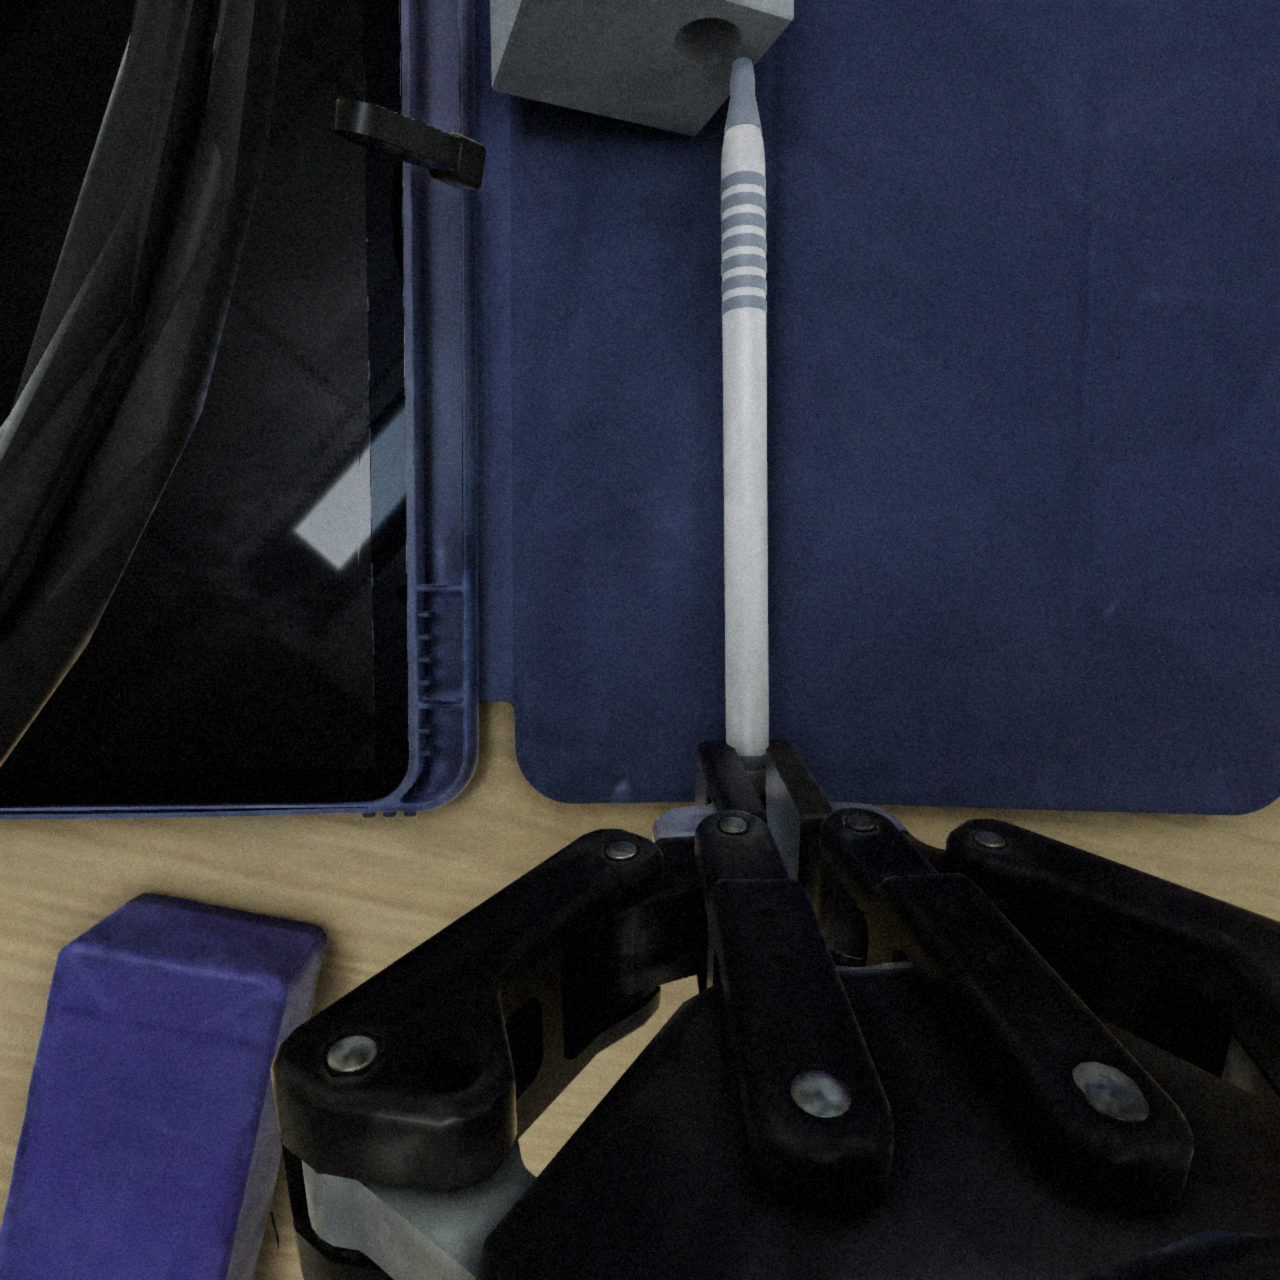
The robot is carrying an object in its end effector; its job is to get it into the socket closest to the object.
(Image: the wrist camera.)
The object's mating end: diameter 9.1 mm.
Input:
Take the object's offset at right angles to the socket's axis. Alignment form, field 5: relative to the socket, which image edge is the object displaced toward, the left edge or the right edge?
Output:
Right edge
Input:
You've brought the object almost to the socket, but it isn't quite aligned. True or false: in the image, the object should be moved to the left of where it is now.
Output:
True
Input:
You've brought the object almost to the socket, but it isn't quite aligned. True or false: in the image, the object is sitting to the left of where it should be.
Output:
False
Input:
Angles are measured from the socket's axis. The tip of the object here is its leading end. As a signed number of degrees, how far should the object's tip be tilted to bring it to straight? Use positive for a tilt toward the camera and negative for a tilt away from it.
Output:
+2°
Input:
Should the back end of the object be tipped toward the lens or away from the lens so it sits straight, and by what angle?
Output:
Away from the lens, 2°
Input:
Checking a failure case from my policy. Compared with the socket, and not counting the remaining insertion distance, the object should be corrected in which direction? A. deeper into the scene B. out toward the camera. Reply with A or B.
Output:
B
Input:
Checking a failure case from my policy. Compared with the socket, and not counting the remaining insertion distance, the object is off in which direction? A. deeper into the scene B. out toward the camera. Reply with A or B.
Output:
A
